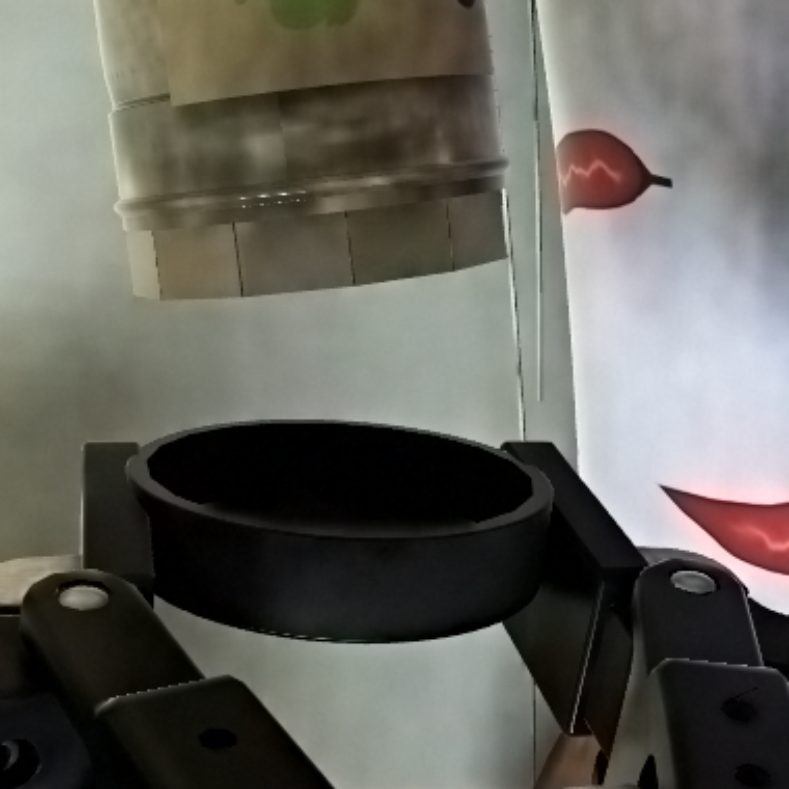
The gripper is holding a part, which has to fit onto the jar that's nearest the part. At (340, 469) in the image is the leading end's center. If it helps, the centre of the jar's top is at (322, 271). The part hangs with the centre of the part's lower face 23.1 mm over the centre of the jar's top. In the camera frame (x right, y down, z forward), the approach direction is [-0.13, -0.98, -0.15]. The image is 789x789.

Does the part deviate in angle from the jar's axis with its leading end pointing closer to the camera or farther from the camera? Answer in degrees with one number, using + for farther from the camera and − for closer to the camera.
-3
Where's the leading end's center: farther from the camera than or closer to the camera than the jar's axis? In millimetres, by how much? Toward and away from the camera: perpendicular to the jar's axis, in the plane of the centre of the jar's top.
Unclear from this view: probably between 5.0 mm closer and 7.0 mm farther. A closer look or another angle would help.
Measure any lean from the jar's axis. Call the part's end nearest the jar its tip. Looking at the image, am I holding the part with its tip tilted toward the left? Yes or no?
No
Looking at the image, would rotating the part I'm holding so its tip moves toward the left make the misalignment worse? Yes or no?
No
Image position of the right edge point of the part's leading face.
(550, 480)
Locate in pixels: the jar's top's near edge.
(325, 289)
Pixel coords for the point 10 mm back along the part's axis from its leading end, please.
(334, 550)
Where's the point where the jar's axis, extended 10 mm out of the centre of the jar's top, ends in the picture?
(332, 356)
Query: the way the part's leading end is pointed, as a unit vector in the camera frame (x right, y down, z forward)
[0.02, -0.98, -0.22]
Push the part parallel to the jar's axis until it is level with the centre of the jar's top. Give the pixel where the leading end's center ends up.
(319, 273)
